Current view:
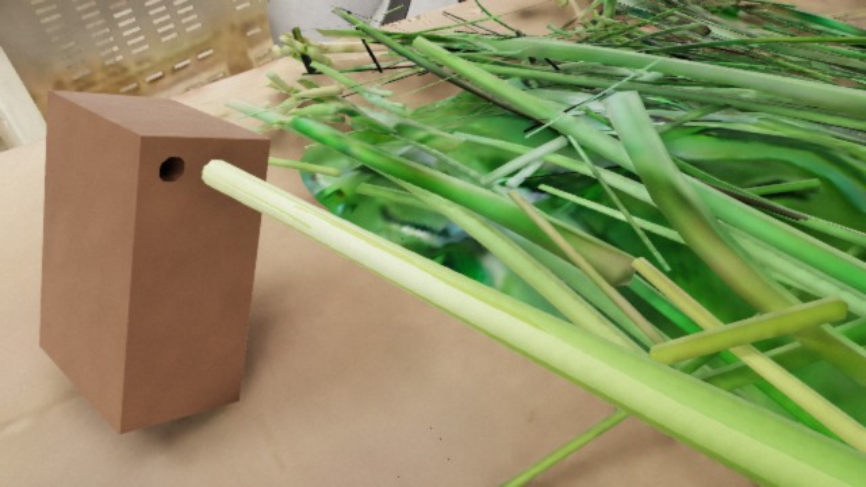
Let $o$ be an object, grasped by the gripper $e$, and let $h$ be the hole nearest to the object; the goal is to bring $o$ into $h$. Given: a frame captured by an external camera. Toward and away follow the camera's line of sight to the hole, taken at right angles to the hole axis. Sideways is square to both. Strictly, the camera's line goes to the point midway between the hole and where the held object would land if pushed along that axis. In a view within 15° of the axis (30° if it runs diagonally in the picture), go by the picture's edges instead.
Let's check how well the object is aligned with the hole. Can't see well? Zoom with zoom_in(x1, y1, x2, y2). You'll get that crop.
zoom_in(80, 20, 340, 280)
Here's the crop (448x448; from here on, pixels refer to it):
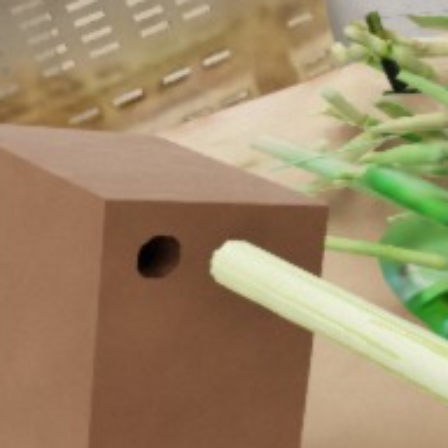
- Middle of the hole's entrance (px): [159, 257]
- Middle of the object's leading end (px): [226, 259]
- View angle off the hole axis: 30.7 deg
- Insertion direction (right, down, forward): [-0.71, -0.32, 0.62]
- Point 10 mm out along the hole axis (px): [202, 280]
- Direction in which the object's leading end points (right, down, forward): [-0.70, -0.32, 0.64]
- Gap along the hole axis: 22 mm
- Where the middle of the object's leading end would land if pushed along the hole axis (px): [123, 208]
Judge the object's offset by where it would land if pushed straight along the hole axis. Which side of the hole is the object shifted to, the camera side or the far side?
The camera side, 7 mm.
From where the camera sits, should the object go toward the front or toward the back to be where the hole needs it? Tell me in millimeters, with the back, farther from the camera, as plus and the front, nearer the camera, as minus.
+7 mm
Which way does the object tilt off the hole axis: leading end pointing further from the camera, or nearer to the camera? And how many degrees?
Further, 1.2 deg
